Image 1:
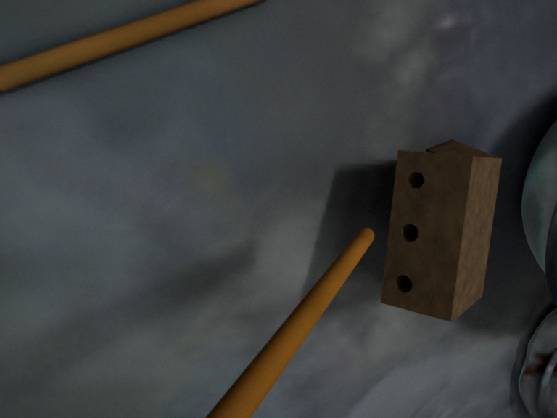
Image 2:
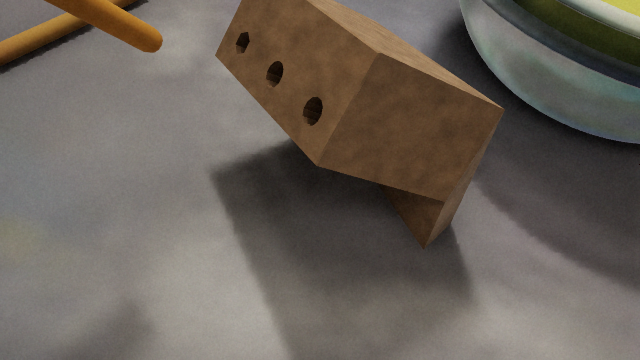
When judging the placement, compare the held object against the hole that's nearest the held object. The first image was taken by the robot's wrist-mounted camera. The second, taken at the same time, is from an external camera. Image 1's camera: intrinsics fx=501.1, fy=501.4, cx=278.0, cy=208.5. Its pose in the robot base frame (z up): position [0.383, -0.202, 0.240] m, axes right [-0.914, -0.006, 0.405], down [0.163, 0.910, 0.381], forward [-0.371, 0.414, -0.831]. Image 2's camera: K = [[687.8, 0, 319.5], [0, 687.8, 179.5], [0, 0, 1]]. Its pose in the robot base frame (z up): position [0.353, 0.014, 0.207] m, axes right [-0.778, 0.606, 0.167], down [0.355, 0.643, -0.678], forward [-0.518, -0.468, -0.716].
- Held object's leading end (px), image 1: (367, 234)
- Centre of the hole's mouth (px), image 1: (409, 232)
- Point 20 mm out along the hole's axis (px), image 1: (391, 238)
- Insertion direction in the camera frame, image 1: [0.58, -0.06, 0.81]
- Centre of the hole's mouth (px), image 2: (274, 74)
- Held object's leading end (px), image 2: (155, 43)
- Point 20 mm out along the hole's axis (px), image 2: (214, 51)
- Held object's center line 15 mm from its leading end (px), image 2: (109, 18)
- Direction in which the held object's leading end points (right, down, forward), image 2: [0.51, 0.23, 0.83]
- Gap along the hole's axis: 35 mm
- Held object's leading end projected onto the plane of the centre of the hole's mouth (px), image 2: (264, 82)
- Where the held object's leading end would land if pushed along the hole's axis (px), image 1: (401, 225)
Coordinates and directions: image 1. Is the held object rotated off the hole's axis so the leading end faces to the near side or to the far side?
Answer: Far side
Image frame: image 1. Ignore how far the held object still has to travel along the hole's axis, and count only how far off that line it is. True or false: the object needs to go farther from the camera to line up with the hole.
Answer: False
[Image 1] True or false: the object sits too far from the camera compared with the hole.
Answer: True
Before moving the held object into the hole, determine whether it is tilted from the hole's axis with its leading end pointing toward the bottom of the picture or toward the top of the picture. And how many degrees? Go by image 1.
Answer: 16° up
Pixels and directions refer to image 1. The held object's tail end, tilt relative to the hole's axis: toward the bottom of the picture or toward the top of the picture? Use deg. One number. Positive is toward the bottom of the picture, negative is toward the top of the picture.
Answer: 16
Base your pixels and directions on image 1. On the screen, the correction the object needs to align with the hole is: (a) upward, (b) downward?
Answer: (b) downward
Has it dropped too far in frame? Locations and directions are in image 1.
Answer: No
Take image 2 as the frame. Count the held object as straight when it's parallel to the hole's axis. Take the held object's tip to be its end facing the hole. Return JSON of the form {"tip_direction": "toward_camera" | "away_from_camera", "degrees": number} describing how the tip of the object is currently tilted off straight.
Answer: {"tip_direction": "away_from_camera", "degrees": 15}
